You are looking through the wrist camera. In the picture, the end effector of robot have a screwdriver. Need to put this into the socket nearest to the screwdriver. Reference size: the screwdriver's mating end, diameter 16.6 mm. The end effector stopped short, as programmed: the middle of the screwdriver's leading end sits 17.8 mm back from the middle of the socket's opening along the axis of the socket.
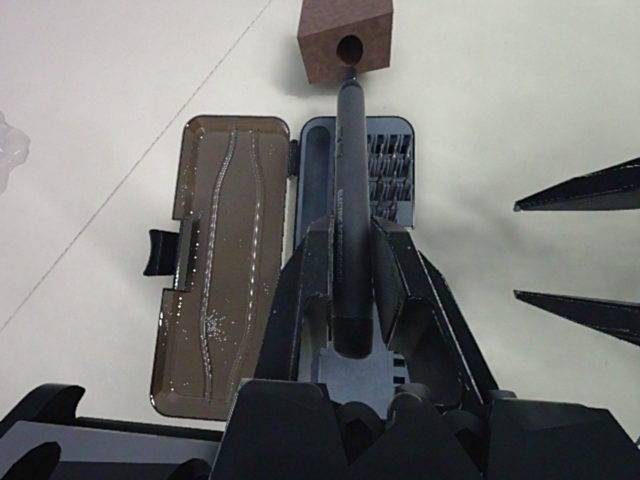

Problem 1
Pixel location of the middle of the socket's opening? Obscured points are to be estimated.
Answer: (349, 52)

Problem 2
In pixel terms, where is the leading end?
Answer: (350, 72)

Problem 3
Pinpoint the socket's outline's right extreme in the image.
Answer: (363, 50)

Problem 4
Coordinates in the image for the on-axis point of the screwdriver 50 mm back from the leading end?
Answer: (350, 133)

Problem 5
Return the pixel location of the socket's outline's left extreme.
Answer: (335, 53)

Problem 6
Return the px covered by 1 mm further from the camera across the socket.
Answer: 1.8

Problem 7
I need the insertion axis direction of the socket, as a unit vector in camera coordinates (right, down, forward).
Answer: [0.06, -0.94, 0.34]

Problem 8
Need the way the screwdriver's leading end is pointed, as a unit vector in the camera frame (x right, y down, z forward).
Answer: [0.05, -0.94, 0.35]

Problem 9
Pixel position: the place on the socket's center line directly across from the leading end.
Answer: (349, 70)

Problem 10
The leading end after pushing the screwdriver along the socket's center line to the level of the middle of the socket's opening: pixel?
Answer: (350, 55)

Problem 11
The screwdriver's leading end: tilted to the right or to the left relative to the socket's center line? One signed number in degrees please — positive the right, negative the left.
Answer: -0.9

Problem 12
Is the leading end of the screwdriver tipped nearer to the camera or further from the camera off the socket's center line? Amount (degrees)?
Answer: further, 0.2°

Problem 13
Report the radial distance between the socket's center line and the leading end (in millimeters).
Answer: 1.9 mm
